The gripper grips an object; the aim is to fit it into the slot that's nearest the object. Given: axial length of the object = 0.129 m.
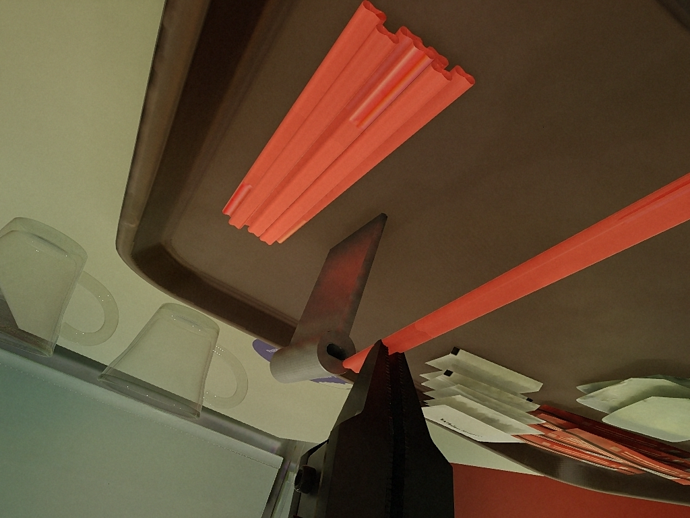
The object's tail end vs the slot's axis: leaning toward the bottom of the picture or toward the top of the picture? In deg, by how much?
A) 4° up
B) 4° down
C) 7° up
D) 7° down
C
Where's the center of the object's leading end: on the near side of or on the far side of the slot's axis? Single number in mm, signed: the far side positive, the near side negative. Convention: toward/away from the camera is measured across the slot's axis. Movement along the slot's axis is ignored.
3
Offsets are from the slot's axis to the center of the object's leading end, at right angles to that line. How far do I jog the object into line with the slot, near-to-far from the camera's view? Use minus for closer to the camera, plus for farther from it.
-3 mm
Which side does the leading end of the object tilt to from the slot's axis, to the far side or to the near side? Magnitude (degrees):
0°
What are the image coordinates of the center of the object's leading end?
(351, 366)
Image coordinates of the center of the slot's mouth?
(336, 352)
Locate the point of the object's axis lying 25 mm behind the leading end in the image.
(390, 347)
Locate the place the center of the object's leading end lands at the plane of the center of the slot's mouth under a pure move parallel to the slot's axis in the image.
(348, 367)
